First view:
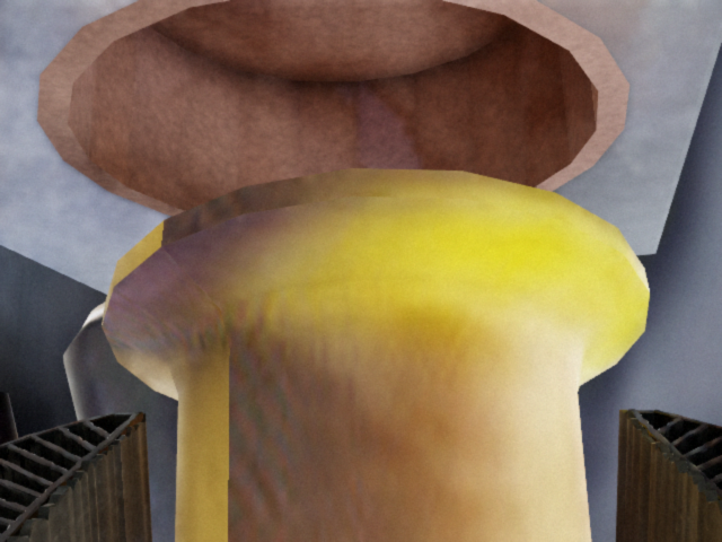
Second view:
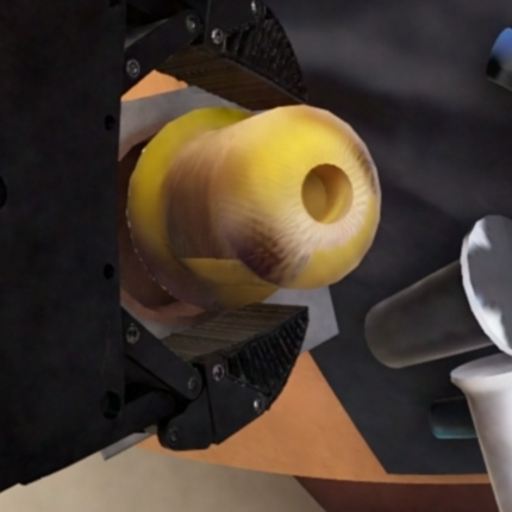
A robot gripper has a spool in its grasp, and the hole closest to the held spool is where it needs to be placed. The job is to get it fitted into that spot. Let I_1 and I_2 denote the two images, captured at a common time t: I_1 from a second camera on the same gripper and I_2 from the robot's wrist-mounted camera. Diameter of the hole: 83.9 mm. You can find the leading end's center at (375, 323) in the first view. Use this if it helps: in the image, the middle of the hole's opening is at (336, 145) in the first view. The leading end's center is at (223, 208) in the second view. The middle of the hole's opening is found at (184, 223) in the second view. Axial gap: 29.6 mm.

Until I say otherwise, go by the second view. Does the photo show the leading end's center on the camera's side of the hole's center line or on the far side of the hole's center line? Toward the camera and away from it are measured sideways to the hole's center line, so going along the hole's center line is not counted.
far side
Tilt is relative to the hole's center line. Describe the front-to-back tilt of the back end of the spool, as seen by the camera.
Leaning toward the camera
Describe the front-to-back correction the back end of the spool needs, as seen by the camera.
Leaning away from the camera
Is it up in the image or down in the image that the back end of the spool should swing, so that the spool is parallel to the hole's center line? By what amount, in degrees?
down, 1 degree
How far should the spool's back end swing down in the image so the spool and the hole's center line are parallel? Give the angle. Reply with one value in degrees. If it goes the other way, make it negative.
1
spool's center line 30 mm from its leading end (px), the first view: (382, 512)
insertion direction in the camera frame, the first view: [-0.02, -0.96, 0.29]
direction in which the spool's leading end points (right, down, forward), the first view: [-0.03, -0.87, 0.49]
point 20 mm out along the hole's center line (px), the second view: (203, 222)
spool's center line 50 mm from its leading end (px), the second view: (268, 201)
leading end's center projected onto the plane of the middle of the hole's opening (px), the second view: (192, 210)
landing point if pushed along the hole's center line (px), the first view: (371, 155)
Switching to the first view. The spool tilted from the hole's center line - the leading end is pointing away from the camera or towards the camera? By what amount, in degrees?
away, 13 degrees
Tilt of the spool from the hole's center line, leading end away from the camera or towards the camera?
away
